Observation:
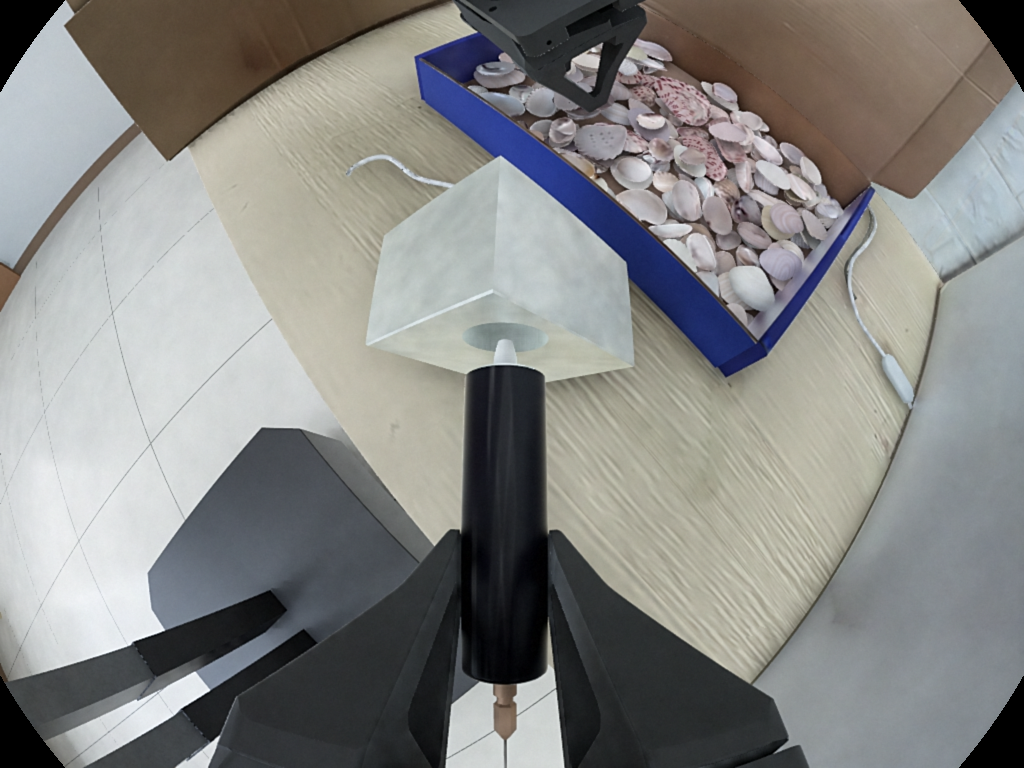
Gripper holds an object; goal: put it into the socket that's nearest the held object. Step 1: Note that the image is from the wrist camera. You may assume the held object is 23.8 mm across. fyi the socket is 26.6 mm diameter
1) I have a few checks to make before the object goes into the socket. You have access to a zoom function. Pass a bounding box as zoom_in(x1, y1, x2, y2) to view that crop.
zoom_in(320, 300, 680, 660)
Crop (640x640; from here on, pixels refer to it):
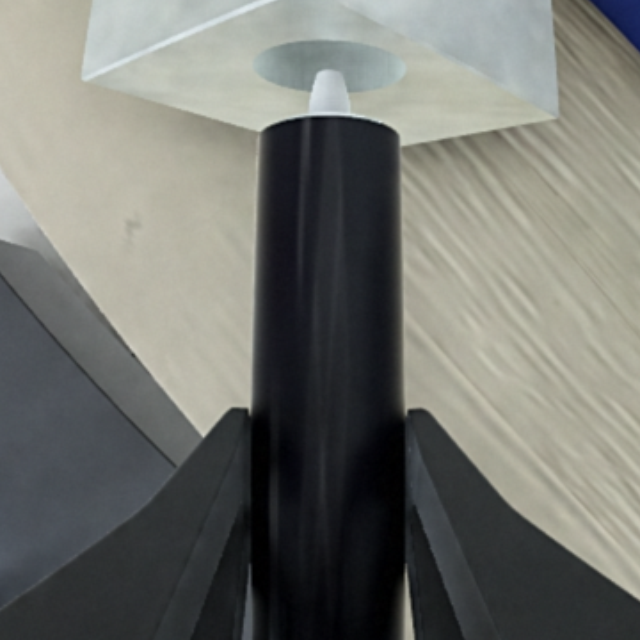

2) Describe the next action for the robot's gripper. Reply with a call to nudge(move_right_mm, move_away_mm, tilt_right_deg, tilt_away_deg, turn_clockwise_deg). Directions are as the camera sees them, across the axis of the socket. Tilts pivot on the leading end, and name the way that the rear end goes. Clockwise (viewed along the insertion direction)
nudge(-0.1, 0.2, -1, 5, 0)

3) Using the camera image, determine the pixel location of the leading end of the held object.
[329, 75]

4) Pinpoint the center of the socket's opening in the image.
[329, 69]

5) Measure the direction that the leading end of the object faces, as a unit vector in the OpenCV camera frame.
[0.00, -0.95, 0.32]

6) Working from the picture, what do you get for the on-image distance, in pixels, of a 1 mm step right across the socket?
5.8

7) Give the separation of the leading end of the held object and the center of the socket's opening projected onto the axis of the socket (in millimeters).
1.2 mm

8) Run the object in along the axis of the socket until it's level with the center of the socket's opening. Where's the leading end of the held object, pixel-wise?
[329, 69]
